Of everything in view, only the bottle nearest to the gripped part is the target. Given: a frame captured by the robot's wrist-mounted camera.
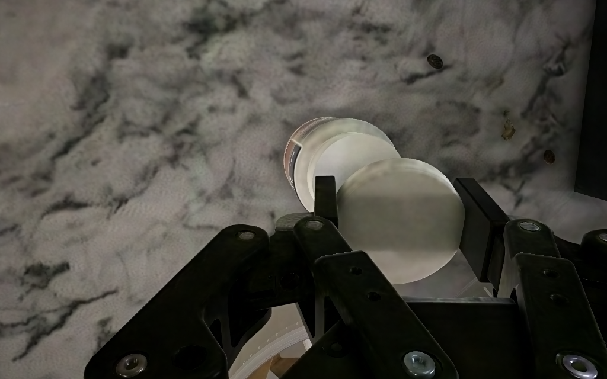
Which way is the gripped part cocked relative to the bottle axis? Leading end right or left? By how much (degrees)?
right, 6.5°
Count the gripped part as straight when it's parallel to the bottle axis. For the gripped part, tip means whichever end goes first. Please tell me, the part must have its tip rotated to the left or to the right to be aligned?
To the left.
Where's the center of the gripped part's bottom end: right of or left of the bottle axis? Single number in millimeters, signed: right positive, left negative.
6.2
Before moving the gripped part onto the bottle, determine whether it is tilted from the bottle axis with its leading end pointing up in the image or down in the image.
up
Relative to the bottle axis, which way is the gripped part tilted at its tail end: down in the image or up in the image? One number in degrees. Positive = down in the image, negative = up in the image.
15.5
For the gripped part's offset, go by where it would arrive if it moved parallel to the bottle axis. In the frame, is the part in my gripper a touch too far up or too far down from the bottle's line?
down
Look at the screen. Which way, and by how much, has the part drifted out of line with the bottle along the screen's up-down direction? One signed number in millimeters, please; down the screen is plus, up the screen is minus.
+8.5 mm
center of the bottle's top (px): [359, 182]
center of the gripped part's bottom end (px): [393, 216]
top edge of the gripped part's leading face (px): [399, 157]
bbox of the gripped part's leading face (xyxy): [329, 157, 457, 268]
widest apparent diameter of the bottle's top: 97 px
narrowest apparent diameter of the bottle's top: 91 px
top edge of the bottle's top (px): [361, 133]
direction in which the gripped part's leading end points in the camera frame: [0.01, -0.43, 0.90]
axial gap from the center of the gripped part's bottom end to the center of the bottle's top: 27.8 mm
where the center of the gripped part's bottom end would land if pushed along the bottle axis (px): [373, 201]
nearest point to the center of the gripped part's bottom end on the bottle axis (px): [377, 194]
